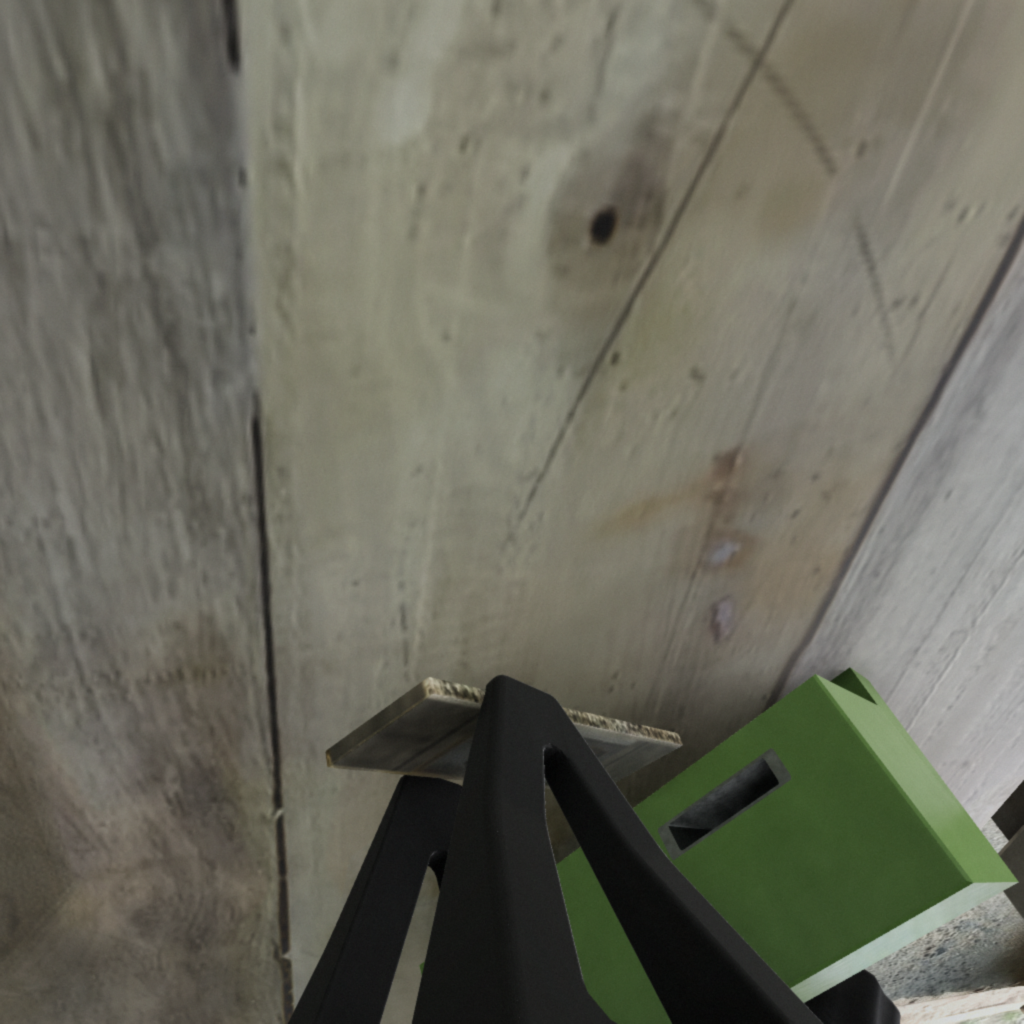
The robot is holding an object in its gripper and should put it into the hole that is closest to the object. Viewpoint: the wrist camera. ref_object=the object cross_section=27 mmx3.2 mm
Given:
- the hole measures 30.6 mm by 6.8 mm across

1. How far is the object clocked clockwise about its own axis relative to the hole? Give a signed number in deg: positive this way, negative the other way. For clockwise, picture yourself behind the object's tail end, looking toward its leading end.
+7
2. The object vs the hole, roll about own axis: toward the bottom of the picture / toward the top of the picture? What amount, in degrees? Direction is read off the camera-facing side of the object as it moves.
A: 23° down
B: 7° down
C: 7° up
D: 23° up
B
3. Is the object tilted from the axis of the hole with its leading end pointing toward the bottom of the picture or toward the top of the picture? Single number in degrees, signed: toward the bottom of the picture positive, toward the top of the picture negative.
-1
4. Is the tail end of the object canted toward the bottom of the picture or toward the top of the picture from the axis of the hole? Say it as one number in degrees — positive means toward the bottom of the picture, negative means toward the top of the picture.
+1
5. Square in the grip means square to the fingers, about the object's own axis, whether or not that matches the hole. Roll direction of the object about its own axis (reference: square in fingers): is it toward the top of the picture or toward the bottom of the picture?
down
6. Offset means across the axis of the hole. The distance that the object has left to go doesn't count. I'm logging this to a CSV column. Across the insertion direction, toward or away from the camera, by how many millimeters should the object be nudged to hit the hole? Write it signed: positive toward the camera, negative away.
14.8
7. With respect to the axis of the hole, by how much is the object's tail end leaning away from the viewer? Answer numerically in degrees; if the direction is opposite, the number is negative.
-1
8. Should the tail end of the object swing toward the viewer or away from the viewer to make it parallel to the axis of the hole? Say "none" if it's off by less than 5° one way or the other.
none
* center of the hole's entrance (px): [721, 805]
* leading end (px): [636, 763]
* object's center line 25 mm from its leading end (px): [576, 754]
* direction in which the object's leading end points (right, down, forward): [0.64, 0.32, 0.70]
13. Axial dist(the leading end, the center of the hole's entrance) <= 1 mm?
no
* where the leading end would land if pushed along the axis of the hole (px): [669, 770]
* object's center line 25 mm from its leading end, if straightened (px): [575, 751]
